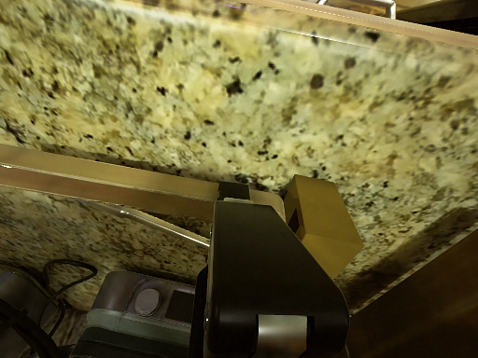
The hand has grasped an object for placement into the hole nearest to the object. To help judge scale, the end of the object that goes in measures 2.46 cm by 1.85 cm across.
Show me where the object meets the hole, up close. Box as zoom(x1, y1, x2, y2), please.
zoom(190, 150, 340, 300)
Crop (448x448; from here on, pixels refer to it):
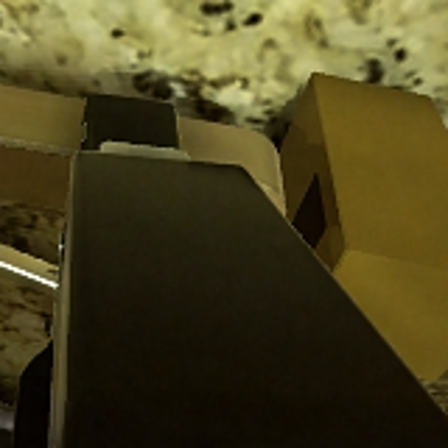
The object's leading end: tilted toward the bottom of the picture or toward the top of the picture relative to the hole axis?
up
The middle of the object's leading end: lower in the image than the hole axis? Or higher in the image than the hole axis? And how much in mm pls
7.7 mm higher
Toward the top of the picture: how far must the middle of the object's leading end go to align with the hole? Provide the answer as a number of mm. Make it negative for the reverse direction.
-7.7
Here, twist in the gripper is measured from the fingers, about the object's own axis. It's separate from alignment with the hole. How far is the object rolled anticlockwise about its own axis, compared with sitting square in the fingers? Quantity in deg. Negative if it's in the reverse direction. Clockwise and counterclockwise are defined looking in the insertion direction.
-1
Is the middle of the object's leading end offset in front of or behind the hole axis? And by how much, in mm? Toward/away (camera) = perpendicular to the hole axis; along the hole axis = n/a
Hard to tell from this view: somewhere between 10.0 mm in front and 0.0 mm. I'd look again from closer, or from another side.
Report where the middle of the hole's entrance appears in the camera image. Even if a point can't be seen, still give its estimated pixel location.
(304,230)
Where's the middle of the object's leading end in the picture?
(279,194)
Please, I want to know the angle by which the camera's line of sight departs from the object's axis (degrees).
73
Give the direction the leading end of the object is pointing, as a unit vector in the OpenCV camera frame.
[0.98, 0.18, 0.04]
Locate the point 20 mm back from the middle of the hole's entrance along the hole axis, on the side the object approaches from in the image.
(228,214)
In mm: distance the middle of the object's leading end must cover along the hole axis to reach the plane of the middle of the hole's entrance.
8.7 mm
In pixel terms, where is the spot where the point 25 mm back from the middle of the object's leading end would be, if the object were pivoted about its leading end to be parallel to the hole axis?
(183,173)
